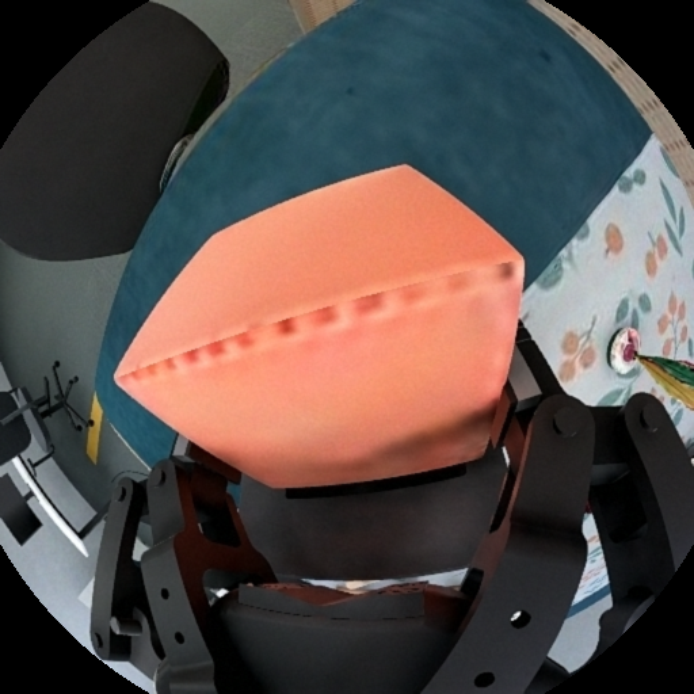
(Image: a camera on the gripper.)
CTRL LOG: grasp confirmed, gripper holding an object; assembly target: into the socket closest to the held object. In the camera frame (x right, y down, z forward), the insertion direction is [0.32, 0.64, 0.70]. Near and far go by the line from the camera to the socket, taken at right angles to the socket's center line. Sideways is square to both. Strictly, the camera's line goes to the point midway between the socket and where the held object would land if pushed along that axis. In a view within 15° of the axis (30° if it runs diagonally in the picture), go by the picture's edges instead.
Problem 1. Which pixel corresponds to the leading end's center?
(364, 397)

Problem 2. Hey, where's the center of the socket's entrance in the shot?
(365, 417)

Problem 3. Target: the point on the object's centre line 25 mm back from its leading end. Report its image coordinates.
(344, 355)

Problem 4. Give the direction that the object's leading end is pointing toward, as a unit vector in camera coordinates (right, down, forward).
[0.31, 0.66, 0.69]

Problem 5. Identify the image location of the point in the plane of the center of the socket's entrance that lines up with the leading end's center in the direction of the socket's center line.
(376, 417)

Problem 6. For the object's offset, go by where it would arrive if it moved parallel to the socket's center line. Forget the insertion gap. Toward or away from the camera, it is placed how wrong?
Too much toward the camera

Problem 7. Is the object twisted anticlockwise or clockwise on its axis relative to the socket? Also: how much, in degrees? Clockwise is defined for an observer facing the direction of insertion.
0.2° anticlockwise

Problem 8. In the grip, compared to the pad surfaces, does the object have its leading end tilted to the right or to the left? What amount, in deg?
0.1° right

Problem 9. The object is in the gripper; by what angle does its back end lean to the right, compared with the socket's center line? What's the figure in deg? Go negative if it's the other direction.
1.1
